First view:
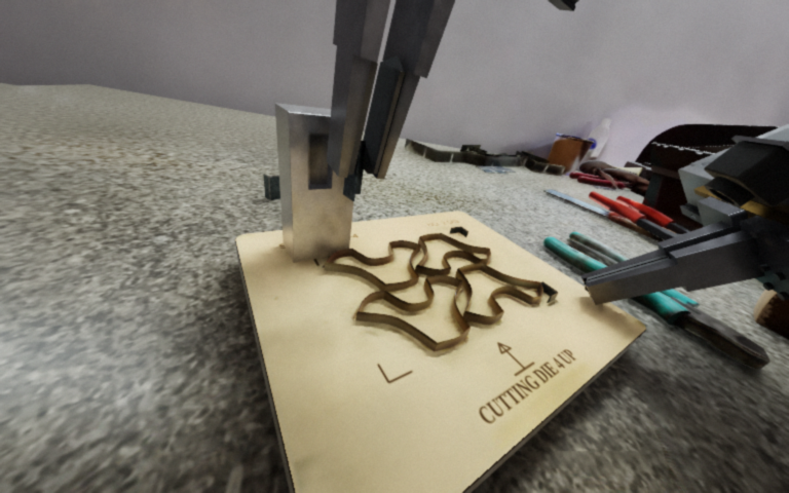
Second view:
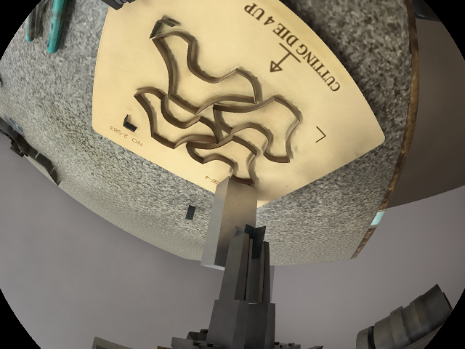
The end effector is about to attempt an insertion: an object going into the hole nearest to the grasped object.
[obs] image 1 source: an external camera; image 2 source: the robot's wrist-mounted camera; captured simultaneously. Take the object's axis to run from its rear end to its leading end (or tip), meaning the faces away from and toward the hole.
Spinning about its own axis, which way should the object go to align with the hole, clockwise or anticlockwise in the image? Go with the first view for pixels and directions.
It should go anticlockwise.
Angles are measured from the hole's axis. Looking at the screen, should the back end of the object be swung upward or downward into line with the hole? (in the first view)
downward
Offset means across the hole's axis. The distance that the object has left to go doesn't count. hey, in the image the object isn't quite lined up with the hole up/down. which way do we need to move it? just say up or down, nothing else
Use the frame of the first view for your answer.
down
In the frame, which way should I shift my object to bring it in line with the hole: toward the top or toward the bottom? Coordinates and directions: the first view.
bottom
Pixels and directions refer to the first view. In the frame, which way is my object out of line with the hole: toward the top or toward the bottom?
top
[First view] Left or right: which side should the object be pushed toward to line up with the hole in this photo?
left
